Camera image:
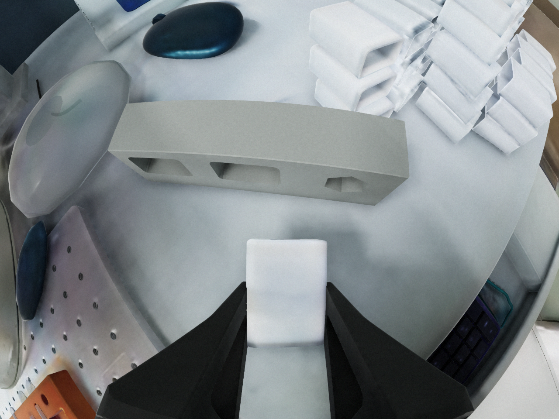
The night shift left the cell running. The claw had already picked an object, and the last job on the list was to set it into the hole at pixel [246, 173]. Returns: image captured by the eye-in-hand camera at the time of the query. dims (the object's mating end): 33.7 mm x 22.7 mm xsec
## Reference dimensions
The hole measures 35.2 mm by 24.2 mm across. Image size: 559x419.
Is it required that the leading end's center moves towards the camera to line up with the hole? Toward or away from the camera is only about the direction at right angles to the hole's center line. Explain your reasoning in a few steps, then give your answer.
Leading end at (285,239), hole at (246,173)
Gap along the axis ≈ 32.2 mm
Pushed straight in, it lands at (293,171)
Its miss has a component of 9.1 px towards the camera
Scale that way ≈ 0.75 px/mm
Offset = 9.1 / 0.75 = 12.1 mm
Answer: No
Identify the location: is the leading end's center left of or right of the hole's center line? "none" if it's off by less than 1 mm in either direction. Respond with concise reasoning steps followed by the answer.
Leading end at (285,239), hole at (246,173)
Gap along the axis ≈ 32.2 mm
Pushed straight in, it lands at (293,171)
Its miss has a component of 46.7 px right
Scale that way ≈ 2.03 px/mm
Offset = 46.7 / 2.03 = 23.0 mm
Answer: Right
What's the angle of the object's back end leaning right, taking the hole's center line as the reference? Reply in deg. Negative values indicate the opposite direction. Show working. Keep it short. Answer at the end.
Leading end at (285,239)
30 mm back along its center line: (284,305)
If it were straight, that would be at (276,307)
The difference has a component of 8.8 px right
At about 2.26 px/mm, that's 8.8 / 2.26 = 3.9 mm
Its back end leans asin(3.9 / 30) = 7° that way, so its leading end points left
Answer: 7
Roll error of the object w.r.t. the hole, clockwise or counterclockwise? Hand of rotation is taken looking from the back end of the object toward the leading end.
Clockwise
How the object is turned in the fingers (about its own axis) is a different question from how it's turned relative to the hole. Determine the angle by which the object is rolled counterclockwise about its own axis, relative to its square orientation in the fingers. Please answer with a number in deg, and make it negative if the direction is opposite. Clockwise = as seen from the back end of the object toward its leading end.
-6
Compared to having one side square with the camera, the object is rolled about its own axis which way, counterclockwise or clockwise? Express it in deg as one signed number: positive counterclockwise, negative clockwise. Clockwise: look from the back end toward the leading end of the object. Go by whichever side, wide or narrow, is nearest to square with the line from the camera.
-6
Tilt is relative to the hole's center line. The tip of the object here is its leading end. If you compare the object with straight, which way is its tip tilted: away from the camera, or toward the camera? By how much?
Toward the camera, 9 degrees
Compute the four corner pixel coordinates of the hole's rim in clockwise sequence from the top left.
(207,161), (279,167), (280,185), (220,179)
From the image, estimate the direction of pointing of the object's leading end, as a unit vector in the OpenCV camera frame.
[0.01, -1.00, 0.08]
